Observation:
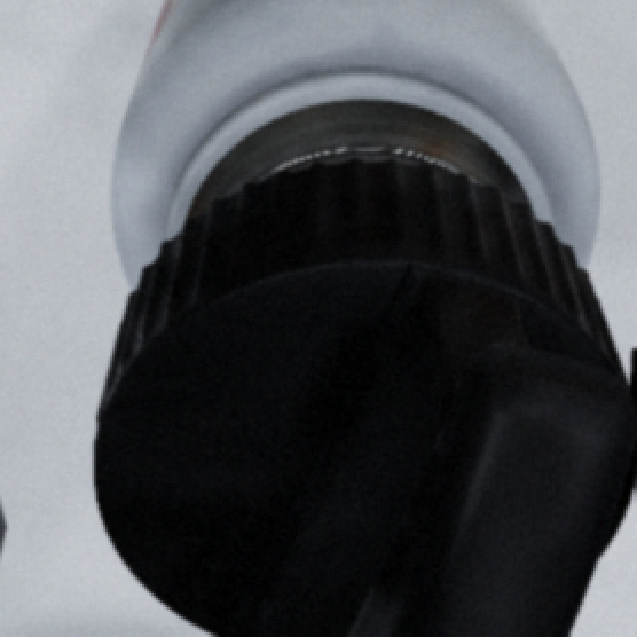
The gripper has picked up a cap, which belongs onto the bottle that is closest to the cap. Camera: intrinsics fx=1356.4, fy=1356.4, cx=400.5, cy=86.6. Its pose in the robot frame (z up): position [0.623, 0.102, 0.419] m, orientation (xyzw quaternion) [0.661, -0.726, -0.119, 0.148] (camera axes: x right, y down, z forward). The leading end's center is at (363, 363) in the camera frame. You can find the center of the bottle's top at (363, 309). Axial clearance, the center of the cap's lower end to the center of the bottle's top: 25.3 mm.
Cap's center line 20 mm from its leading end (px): (368, 465)
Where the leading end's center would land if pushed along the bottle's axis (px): (358, 274)
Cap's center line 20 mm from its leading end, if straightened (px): (368, 450)
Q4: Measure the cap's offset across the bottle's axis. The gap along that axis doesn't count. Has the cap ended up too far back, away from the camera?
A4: No
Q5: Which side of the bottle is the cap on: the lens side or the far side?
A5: the lens side
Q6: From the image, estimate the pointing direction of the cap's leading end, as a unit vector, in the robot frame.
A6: [0.12, -0.01, -0.99]
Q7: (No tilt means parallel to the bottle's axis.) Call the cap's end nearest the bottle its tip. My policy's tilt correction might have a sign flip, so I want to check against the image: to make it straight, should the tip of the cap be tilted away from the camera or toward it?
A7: The tip should be tilted away from the camera.
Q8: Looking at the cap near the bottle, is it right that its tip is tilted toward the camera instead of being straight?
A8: Yes
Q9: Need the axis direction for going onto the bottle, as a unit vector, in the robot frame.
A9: [0.00, 0.00, -1.00]
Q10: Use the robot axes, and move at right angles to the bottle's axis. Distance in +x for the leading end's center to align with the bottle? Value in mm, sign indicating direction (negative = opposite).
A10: -6.5
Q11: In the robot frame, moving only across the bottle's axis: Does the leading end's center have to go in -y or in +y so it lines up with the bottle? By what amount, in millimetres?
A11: 0.3 mm -y
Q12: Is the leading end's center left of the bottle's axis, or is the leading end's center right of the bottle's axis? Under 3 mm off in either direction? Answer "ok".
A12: ok
